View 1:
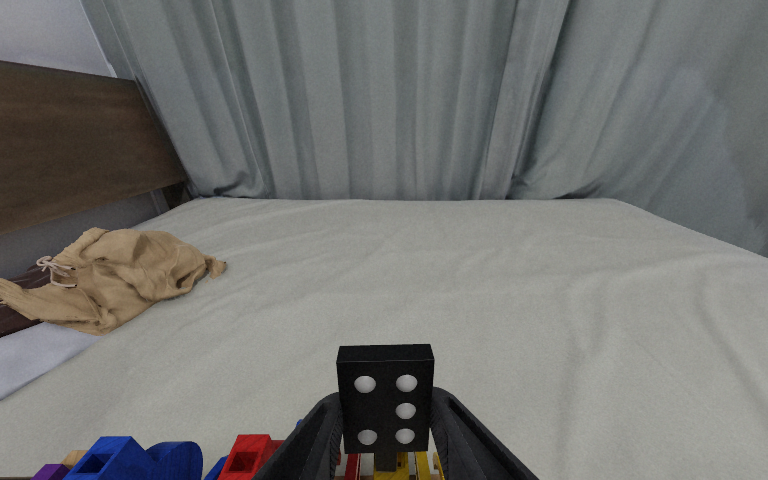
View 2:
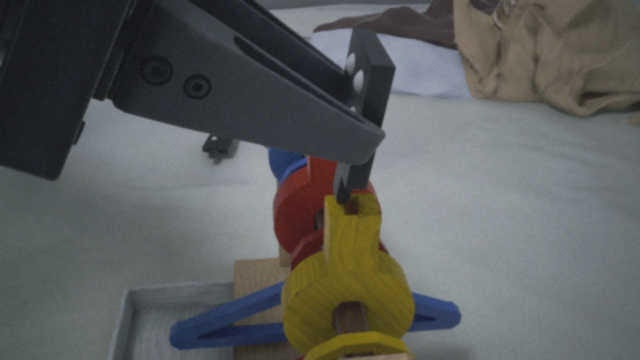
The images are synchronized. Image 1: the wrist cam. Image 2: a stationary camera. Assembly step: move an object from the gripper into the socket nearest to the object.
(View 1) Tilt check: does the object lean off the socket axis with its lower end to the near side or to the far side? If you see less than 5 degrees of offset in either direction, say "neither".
Near side

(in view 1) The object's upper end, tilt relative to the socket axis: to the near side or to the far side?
Far side

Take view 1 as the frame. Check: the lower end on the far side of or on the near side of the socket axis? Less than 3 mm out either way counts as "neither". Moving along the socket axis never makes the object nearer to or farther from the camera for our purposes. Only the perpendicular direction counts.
Near side

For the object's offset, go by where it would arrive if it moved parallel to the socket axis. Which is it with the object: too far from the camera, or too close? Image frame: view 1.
Too close to the camera, 4.2 mm.

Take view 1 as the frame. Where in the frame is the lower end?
(386, 468)

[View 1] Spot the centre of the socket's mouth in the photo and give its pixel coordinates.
(390, 455)

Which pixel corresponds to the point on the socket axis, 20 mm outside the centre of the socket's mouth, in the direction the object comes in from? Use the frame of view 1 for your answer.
(390, 429)

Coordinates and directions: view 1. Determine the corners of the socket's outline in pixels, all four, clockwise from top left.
(378, 445), (402, 445), (403, 466), (378, 467)

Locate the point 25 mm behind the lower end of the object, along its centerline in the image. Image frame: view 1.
(385, 423)

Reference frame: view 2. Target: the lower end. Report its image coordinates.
(339, 200)

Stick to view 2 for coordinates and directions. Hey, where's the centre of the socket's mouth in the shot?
(352, 205)

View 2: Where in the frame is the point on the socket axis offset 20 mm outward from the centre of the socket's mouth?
(355, 156)

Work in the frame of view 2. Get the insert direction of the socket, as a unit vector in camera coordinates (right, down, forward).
[-0.01, 0.83, 0.56]

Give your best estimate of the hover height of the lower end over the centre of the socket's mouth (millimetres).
1.2

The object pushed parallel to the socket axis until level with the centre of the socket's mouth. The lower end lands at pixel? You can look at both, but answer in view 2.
(339, 202)

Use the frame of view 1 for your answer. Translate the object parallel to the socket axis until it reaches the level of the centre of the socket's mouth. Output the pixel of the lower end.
(386, 469)
